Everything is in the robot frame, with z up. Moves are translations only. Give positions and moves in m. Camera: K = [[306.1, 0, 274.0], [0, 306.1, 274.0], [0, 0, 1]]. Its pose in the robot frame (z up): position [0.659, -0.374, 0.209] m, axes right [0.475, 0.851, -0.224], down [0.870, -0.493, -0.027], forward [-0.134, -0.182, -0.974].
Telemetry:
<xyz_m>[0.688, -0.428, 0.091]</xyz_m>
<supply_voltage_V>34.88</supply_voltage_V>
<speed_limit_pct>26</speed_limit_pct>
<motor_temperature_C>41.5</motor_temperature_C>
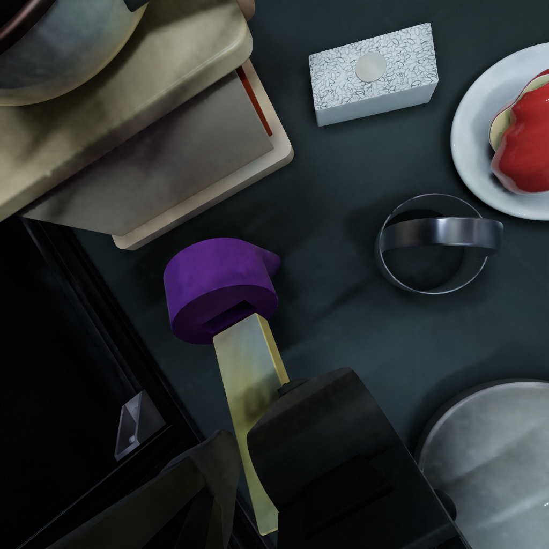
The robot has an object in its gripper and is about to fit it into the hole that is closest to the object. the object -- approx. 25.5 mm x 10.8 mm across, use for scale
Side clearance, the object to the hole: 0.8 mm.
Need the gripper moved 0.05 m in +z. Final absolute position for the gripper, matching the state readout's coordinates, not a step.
[0.688, -0.428, 0.141]

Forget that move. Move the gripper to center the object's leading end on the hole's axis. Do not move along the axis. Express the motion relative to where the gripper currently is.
[-0.002, -0.002, 0.004]
